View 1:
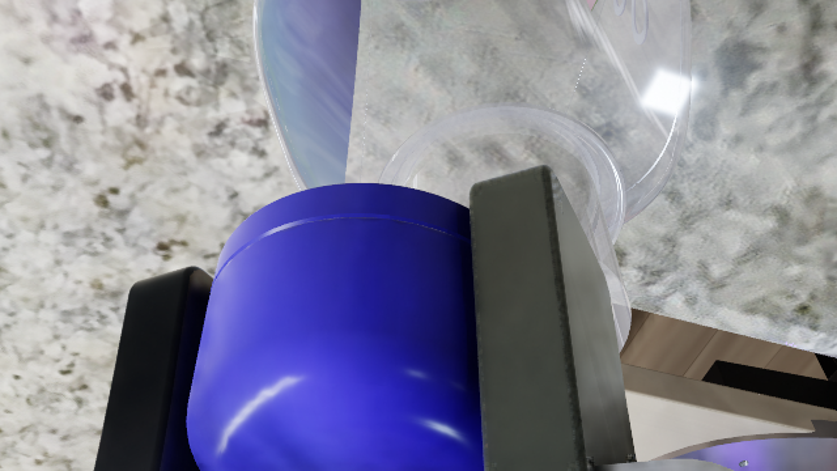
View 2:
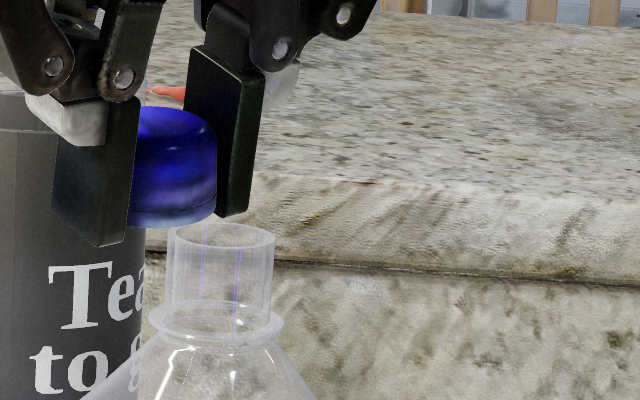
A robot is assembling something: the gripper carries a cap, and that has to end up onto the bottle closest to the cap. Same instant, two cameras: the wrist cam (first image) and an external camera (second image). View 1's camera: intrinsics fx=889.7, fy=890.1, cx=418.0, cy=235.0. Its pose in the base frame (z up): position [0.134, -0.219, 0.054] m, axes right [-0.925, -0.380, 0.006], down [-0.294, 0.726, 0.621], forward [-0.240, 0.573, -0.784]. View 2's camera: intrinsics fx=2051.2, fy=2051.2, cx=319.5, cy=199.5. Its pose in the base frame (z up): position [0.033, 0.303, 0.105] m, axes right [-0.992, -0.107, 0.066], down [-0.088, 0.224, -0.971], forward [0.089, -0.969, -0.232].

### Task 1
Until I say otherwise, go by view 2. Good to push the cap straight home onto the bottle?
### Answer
Not yet. Swing the cap's back end 9° away from the viewer, pivoting on its leading end. Shift the cap 16.9 mm to the right and 6.2 mm toward the viewer. Then slide it straight on.
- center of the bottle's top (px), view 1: [515, 329]
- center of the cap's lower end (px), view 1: [373, 294]
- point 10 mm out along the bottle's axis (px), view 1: [524, 399]
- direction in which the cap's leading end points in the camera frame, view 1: [0.03, -0.73, 0.69]
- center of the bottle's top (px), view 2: [221, 234]
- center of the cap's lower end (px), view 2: [151, 203]
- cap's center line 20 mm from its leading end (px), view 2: [154, 124]
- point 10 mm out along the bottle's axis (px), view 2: [224, 193]
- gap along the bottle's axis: 5.1 mm
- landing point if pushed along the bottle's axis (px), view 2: [150, 224]
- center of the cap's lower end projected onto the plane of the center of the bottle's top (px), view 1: [375, 261]

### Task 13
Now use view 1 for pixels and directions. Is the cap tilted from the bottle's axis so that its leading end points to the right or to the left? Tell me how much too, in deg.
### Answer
right, 3°

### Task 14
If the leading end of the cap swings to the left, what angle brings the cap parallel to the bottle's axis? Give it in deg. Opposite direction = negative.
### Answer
3
